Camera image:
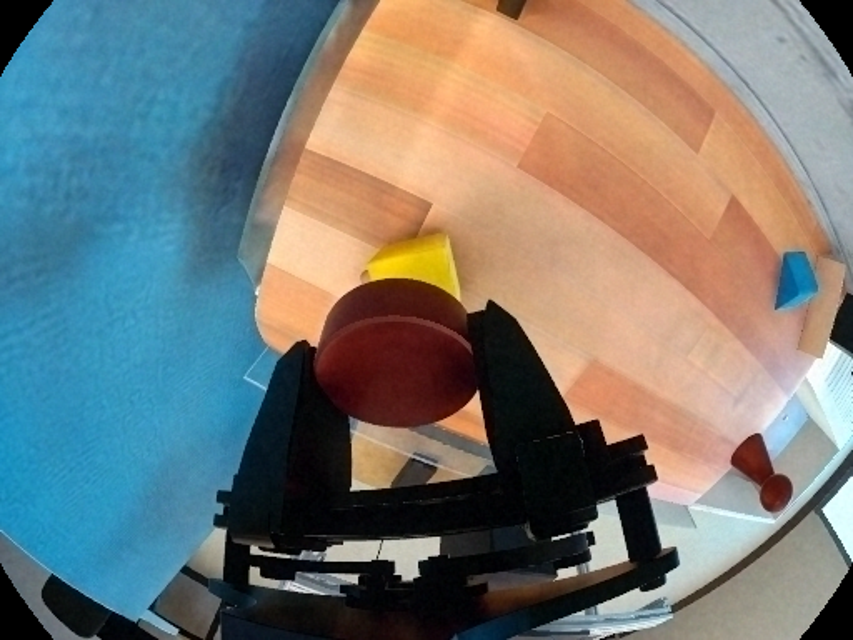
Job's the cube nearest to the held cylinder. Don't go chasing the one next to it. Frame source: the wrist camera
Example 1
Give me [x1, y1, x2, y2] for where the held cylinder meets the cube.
[260, 180, 490, 410]
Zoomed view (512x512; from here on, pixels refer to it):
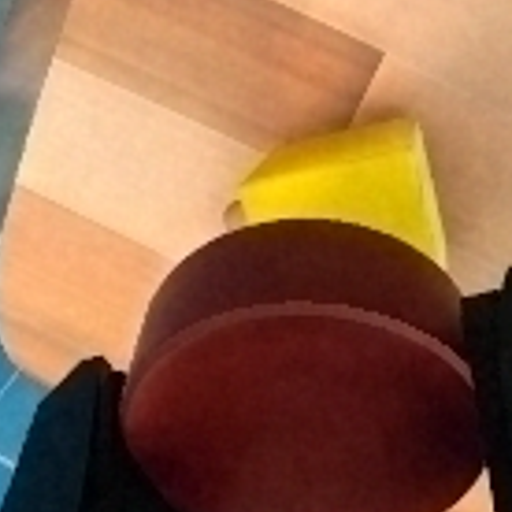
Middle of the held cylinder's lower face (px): (310, 354)
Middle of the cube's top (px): (342, 248)
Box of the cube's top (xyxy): [234, 145, 447, 340]
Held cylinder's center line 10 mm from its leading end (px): (307, 412)
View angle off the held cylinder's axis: 42.7 degrees
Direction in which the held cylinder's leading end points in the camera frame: [-0.03, -0.64, 0.77]
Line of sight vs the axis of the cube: 21.0 degrees
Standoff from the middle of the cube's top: 33.5 mm
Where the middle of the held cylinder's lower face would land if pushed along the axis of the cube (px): (341, 259)
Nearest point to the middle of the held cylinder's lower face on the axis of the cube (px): (311, 339)
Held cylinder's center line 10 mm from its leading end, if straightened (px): (296, 394)
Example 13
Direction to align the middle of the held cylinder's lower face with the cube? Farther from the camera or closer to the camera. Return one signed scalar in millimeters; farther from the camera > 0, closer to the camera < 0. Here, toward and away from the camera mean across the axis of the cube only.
-2.0
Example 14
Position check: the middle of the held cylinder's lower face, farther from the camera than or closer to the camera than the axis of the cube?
Farther
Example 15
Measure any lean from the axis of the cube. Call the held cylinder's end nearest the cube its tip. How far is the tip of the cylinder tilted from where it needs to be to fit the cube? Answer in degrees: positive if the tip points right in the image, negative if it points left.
-10.7°
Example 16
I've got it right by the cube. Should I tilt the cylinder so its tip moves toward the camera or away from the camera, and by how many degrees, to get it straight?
Tip away from the camera, 12.1°
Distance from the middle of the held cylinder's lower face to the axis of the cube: 2.1 mm
